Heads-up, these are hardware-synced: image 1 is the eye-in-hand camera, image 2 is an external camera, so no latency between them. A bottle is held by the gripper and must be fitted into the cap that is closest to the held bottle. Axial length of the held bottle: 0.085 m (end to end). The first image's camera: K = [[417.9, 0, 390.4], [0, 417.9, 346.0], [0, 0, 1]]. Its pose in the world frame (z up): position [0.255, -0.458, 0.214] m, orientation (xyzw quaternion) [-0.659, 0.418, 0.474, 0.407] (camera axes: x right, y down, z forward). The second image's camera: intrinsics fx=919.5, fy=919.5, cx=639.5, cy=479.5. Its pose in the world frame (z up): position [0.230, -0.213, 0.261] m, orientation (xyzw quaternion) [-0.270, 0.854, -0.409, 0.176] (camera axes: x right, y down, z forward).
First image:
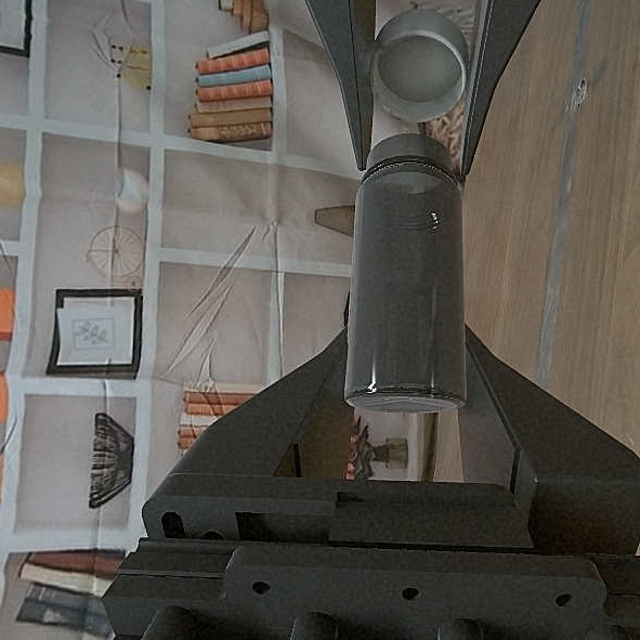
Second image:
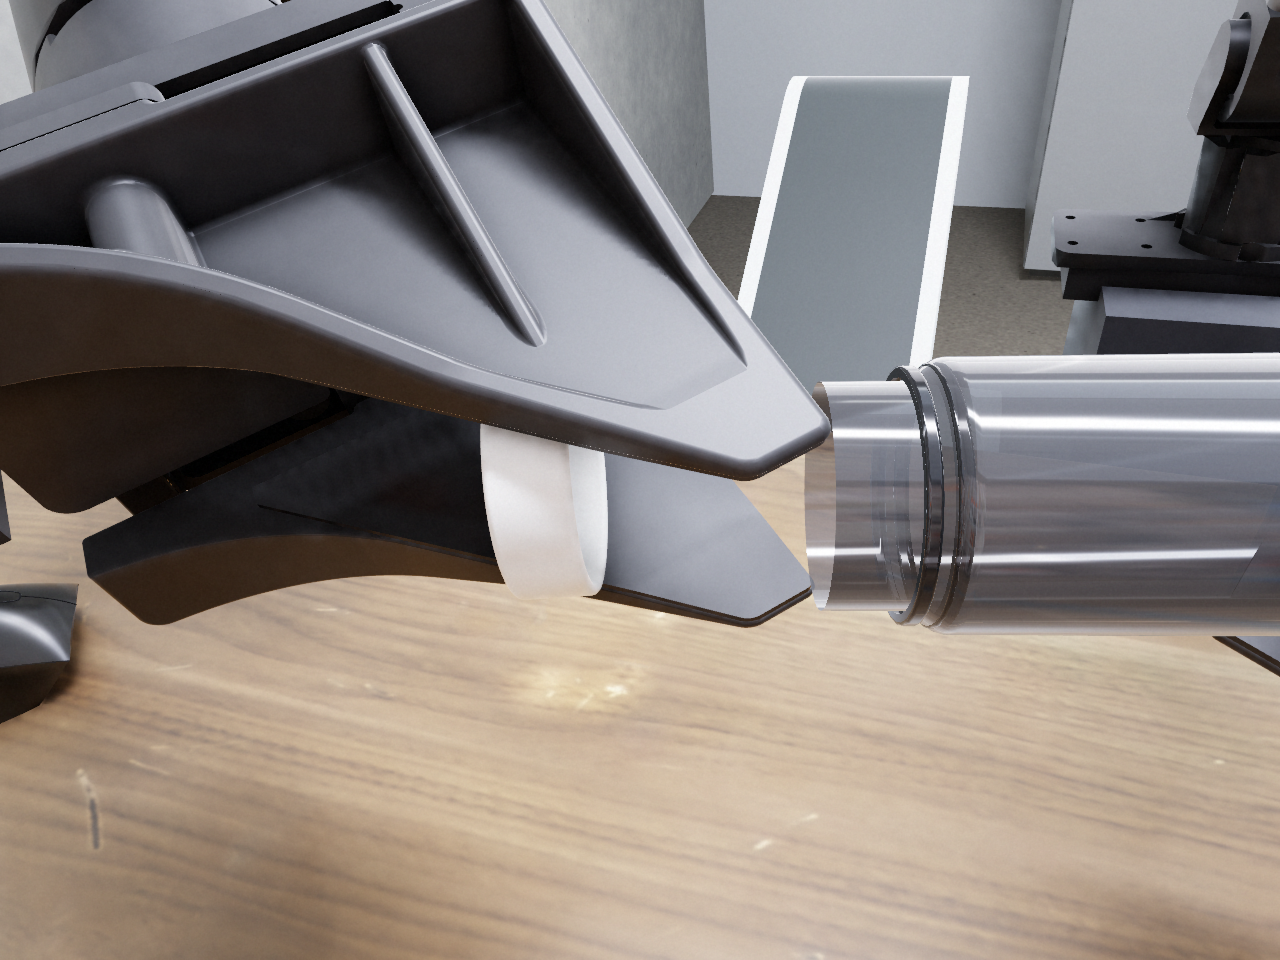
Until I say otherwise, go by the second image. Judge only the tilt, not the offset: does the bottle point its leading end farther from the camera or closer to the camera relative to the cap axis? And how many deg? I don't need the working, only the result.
2° closer

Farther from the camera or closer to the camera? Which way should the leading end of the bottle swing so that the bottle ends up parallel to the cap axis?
farther

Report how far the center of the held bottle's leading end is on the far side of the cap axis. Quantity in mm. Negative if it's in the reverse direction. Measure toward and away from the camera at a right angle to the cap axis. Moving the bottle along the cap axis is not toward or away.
-4.8

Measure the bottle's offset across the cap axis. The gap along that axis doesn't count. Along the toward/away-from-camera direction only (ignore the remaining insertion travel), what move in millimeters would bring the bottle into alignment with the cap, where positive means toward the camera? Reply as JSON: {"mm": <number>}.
{"mm": -4.8}
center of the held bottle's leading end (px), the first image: (409, 166)
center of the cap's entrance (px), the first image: (417, 82)
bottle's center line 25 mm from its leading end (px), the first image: (408, 227)
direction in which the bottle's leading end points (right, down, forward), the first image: [0.03, -0.96, 0.29]
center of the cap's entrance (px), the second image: (589, 468)
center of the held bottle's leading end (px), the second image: (818, 495)
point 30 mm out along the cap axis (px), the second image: (803, 451)
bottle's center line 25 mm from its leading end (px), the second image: (1010, 495)
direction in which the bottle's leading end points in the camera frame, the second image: [-1.00, 0.00, 0.06]
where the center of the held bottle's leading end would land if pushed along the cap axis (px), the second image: (587, 513)
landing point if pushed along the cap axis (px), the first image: (416, 101)

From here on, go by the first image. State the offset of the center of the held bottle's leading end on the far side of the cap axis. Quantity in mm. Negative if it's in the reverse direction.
7.8

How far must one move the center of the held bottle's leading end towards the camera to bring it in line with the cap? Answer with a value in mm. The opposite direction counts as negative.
7.8
